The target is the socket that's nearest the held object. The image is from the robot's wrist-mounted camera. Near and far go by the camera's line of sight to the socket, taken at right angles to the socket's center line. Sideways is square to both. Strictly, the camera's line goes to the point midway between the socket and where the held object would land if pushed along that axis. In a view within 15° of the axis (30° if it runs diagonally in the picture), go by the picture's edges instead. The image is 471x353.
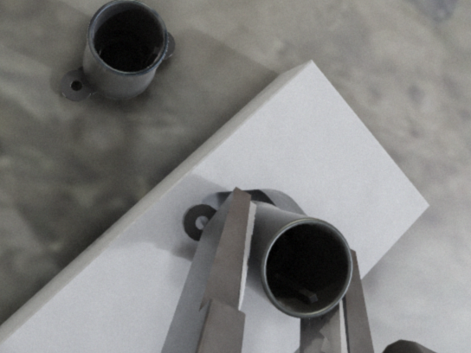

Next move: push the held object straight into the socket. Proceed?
No. Shift the held object 5 mm up in the image and 7 mm away from the camera. Then push it straight in.
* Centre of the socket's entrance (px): (265, 230)
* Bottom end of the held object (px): (249, 241)
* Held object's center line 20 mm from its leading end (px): (271, 251)
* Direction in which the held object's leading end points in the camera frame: [-0.29, 0.06, 0.96]
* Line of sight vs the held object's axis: 18°
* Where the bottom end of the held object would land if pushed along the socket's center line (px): (241, 237)
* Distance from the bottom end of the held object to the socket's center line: 8 mm
